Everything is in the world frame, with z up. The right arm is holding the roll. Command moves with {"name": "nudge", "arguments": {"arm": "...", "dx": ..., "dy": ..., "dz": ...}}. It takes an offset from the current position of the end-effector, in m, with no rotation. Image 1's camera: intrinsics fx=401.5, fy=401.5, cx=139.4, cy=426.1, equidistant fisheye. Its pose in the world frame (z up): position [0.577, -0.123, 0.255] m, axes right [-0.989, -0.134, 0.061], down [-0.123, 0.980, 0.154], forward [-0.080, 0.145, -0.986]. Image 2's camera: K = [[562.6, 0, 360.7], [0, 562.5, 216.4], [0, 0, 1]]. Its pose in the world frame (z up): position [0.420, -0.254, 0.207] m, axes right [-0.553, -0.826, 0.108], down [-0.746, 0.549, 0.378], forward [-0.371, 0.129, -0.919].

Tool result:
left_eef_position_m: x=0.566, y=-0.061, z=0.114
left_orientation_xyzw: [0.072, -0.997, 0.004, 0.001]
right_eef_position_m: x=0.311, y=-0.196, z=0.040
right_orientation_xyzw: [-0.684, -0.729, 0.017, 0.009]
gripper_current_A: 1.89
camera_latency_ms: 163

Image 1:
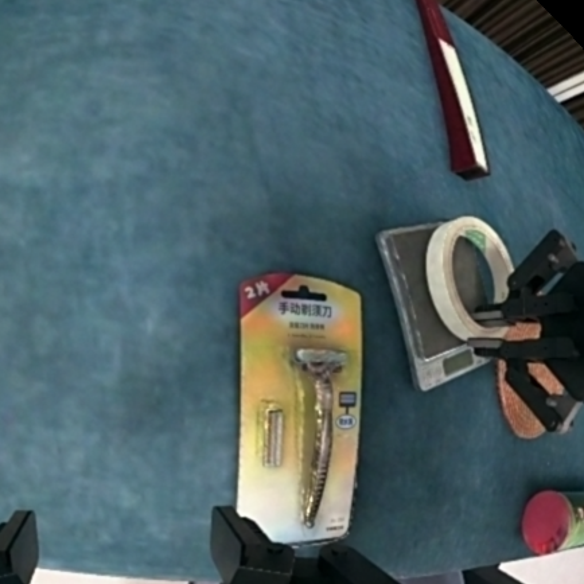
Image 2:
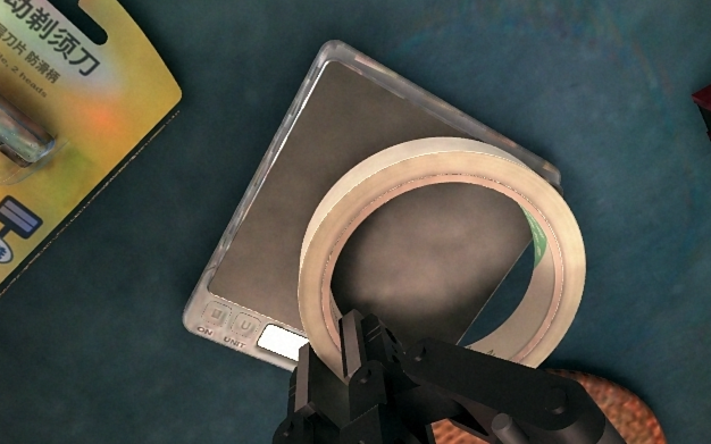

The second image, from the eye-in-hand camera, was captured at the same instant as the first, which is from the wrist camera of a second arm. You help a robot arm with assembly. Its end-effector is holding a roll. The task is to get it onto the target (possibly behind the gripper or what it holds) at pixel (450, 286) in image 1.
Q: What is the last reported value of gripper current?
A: 1.89 A
